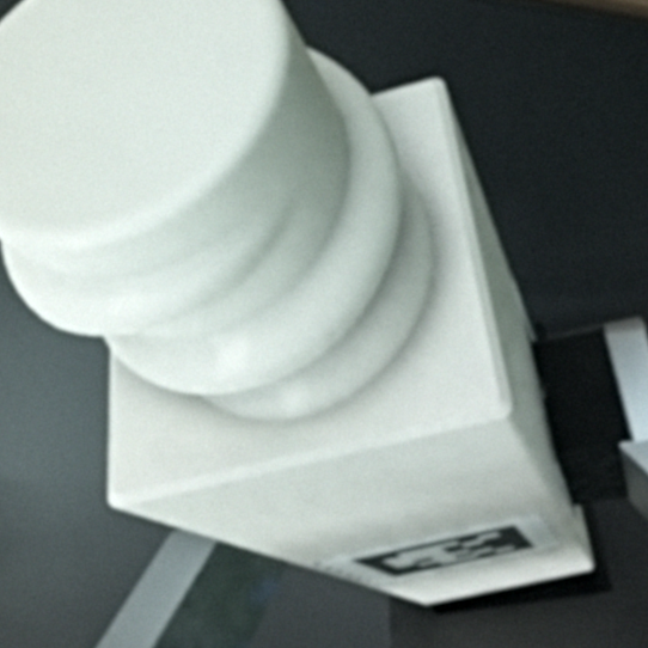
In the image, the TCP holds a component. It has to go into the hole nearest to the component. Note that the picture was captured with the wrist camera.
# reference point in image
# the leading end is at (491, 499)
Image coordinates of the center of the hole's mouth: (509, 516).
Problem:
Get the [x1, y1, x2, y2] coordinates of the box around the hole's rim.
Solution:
[416, 429, 613, 615]

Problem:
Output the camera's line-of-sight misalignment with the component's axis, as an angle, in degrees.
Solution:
14.0

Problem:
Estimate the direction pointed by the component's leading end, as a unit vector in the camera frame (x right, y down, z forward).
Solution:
[0.21, 0.42, 0.88]

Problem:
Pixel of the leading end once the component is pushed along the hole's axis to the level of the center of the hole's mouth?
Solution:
(492, 516)

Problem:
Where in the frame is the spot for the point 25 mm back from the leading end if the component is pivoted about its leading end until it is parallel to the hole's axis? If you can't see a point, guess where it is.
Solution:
(489, 437)

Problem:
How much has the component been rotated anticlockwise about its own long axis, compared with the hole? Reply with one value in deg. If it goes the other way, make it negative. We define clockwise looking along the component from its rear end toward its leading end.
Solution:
1.7

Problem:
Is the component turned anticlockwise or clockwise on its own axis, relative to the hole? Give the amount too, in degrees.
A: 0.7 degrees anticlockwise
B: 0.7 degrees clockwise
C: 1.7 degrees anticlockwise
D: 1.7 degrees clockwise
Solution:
C

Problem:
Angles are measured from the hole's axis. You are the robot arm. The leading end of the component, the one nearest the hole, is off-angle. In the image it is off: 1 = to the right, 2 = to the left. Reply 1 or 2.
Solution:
1

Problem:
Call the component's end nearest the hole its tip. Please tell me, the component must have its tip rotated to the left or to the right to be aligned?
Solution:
To the left.

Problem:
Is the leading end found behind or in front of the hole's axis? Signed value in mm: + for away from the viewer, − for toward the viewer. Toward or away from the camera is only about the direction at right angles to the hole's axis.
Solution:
0.0

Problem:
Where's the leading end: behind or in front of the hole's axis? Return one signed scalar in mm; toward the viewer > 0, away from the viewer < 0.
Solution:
0.0

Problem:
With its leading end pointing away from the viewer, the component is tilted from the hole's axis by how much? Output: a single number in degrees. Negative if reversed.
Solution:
12.6

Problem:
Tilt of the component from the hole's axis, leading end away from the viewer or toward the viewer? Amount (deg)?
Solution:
12.6 degrees away

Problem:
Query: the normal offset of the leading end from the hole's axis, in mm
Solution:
3.3
